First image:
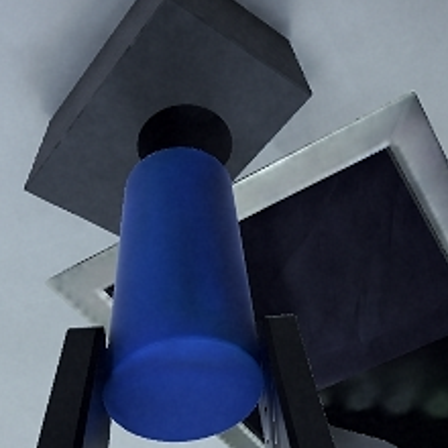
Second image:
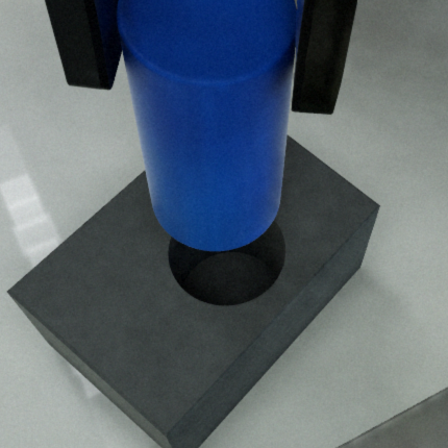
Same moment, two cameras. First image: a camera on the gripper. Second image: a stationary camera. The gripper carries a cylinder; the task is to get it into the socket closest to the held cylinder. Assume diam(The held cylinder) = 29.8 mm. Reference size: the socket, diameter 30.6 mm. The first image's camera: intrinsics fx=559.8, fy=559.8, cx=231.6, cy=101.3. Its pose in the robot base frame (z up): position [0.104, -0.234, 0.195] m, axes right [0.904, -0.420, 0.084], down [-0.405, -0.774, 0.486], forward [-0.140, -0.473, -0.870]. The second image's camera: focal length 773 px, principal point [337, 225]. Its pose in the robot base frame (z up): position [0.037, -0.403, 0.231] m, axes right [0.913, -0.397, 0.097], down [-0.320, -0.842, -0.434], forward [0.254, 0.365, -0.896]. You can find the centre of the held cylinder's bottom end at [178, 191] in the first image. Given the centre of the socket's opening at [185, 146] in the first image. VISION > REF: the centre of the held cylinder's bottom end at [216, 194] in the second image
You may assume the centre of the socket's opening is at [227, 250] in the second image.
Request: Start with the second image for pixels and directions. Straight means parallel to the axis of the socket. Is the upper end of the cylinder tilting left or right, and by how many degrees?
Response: Right, 2 degrees
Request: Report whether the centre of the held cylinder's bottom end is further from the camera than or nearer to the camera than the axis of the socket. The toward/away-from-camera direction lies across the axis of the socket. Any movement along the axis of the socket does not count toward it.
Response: Further
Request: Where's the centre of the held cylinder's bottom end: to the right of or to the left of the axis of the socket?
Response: Left
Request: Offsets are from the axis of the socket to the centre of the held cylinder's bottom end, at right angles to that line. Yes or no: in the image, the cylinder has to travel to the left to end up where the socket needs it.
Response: No
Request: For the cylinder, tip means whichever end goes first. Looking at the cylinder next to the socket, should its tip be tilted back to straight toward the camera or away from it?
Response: Its tip should be tilted back away from the camera.
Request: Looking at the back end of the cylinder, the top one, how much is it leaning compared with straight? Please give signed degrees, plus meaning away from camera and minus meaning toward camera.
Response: +2°
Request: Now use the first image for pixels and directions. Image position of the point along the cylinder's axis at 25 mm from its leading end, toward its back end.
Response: [181, 254]
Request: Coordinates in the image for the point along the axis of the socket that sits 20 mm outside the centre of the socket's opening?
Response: [185, 184]
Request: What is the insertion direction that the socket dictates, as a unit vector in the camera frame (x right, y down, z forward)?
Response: [-0.08, -0.49, 0.87]
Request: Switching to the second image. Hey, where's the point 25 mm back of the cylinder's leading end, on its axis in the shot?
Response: [214, 134]
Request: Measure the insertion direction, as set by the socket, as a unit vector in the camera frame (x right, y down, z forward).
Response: [-0.10, 0.43, 0.90]
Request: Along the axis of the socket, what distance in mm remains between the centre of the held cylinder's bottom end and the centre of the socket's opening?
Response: 26.3 mm
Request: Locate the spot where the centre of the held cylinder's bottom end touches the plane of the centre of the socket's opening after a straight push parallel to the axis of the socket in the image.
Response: [221, 241]
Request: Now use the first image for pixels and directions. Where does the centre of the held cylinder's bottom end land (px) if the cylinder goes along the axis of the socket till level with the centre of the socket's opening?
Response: [178, 140]
